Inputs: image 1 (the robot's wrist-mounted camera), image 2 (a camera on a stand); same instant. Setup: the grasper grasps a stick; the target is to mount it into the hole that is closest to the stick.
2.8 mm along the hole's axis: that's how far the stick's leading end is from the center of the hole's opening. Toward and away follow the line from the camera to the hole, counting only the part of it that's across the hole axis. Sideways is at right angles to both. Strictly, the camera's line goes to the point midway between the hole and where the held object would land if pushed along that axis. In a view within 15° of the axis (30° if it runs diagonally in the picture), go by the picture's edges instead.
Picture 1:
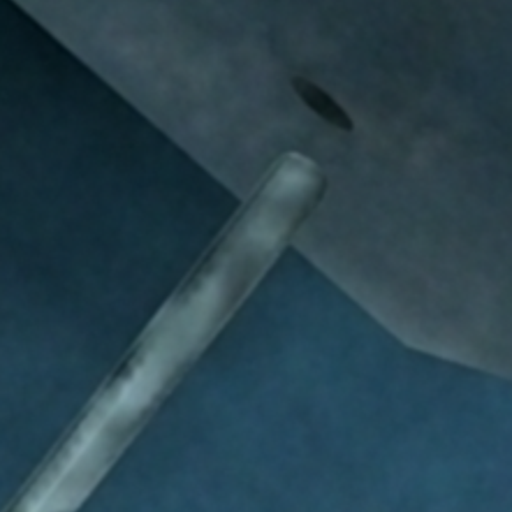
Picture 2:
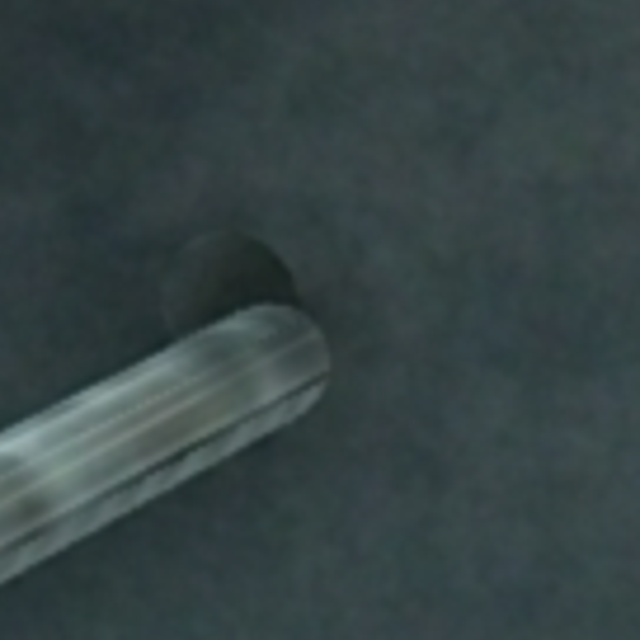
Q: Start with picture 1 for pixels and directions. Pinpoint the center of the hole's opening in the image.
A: (321,103)
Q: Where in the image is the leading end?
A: (311,164)
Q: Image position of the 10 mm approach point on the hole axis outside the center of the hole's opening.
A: (221,223)
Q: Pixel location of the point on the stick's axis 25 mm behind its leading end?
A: (92,443)
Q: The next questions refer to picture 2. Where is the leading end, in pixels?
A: (283,356)
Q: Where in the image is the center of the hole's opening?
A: (230,303)
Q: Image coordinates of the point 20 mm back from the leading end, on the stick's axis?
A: (97,455)
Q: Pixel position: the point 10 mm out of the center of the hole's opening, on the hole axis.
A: (130,351)
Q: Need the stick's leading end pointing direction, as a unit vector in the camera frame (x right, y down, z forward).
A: [0.23, -0.27, 0.93]
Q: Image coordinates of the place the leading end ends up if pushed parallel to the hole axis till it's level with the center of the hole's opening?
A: (310,343)
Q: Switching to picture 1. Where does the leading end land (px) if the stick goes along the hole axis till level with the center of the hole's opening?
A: (339,131)
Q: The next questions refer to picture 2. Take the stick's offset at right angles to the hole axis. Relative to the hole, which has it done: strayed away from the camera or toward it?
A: toward
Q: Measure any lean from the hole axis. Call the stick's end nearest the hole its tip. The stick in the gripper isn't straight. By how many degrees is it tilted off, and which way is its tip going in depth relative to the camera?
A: 2.0°, tip away from the camera
